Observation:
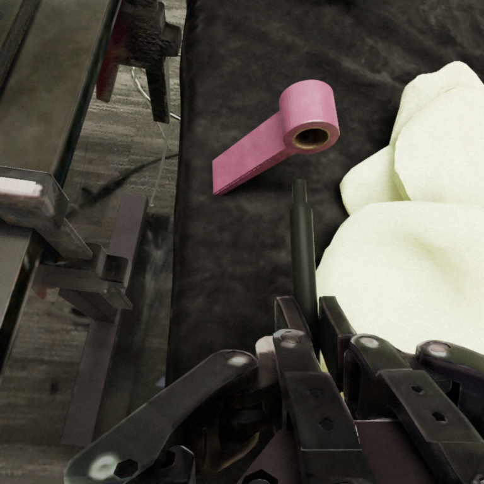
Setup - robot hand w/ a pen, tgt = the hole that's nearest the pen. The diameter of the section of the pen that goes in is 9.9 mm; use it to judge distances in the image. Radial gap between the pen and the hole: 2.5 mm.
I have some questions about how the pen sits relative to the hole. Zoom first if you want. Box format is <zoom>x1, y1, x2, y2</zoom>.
<zoom>220, 100, 380, 260</zoom>
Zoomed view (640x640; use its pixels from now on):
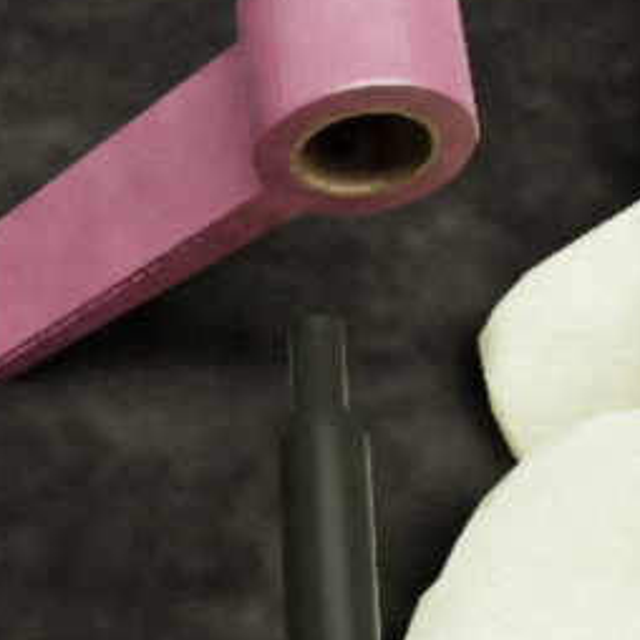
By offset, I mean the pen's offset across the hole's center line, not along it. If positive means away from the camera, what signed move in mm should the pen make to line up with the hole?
-4.3 mm
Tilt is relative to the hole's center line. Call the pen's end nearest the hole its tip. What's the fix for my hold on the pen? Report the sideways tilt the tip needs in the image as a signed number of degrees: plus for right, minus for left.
-4°
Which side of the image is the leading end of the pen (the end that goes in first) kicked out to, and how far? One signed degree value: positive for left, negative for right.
-4°
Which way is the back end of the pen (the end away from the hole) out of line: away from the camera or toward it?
Away from the camera
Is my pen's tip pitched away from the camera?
No.
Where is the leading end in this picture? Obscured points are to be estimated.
(315, 323)
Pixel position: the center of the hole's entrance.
(364, 154)
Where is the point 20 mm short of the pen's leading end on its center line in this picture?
(324, 500)
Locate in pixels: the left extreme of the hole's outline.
(297, 165)
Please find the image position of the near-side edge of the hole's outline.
(361, 114)
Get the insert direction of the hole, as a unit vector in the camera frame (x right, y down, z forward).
[-0.05, -0.93, 0.35]
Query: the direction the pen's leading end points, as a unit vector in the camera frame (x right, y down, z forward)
[-0.03, -0.99, 0.16]
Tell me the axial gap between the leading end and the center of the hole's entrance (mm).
17.8
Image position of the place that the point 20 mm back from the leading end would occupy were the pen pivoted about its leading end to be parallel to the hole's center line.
(334, 489)
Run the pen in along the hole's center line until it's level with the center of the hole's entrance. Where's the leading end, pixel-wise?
(299, 186)
